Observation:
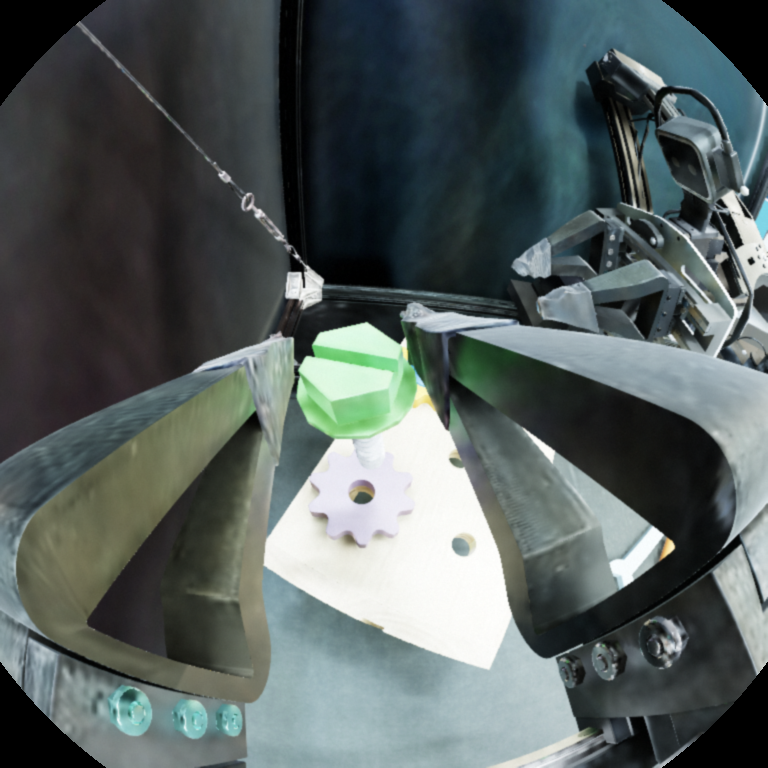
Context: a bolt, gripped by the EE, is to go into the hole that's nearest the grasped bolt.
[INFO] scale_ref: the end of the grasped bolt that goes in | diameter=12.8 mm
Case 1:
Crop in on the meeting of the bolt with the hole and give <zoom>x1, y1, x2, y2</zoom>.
<zoom>290, 370, 450, 530</zoom>
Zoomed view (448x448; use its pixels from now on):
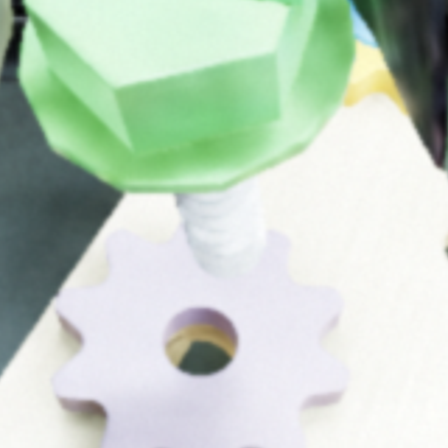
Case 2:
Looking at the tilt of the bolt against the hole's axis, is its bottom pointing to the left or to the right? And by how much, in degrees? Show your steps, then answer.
Bottom at [228, 244]
50 mm back along its center line: [182, 34]
If it were straight, that would be at [245, 13]
The difference has a component of 61.4 px to the left
At about 10.14 px/mm, that's 61.4 / 10.14 = 6.1 mm
Its rear end leans asin(6.1 / 50) = 7° that way, so its bottom points to the right
Answer: 7° right
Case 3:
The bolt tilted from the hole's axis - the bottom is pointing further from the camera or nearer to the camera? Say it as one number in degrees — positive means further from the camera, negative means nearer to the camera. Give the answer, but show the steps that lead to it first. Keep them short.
Bottom at [228, 244]
50 mm back along its center line: [182, 34]
If it were straight, that would be at [245, 13]
The difference has a component of 21.0 px nearer to the camera
At about 7.68 px/mm, that's 21.0 / 7.68 = 2.7 mm
Its rear end leans asin(2.7 / 50) = 3° that way, so its bottom points further from the camera
Answer: 3
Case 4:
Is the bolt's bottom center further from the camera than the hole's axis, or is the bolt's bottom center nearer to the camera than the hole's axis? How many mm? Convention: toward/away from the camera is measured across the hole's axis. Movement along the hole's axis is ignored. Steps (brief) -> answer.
Bottom at [228, 244], hole at [200, 340]
Gap along the axis ≈ 35.3 mm
Pushed straight in, it lands at [222, 334]
Its miss has a component of 7.5 px further from the camera
Scale that way ≈ 5.18 px/mm
Offset = 7.5 / 5.18 = 1.4 mm
Answer: 1.4 mm further
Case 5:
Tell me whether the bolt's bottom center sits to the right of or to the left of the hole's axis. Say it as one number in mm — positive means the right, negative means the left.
3.8
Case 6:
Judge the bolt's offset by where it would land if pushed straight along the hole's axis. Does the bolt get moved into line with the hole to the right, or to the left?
left
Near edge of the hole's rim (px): [198, 375]
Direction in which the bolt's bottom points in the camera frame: [0.06, 0.60, 0.80]
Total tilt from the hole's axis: 8°
